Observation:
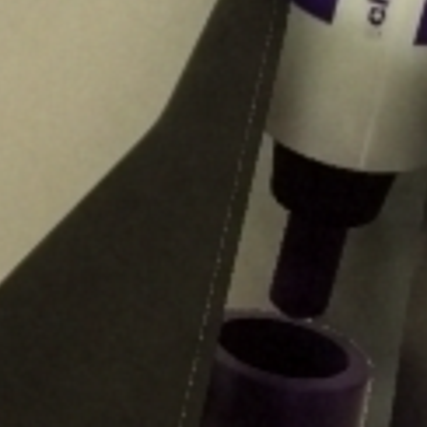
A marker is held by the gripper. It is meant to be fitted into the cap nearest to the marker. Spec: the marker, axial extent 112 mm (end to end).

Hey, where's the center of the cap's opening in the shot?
[282, 347]
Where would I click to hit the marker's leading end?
[292, 320]
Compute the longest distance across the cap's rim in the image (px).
137
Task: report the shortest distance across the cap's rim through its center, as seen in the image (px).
54
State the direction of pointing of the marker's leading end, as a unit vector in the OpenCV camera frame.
[-0.23, 0.82, 0.52]
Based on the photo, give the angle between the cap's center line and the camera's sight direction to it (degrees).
66.8
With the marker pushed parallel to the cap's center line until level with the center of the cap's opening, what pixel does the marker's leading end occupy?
[289, 333]
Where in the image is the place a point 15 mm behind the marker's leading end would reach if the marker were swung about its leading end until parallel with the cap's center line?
[334, 153]
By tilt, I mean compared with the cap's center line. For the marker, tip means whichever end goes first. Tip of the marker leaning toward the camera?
No
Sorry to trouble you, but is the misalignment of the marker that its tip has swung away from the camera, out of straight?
Yes
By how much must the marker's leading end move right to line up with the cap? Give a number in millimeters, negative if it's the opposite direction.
0
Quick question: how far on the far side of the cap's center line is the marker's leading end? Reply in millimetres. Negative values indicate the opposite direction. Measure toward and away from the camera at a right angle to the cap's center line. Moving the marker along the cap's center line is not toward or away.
3
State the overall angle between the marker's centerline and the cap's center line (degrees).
9.5
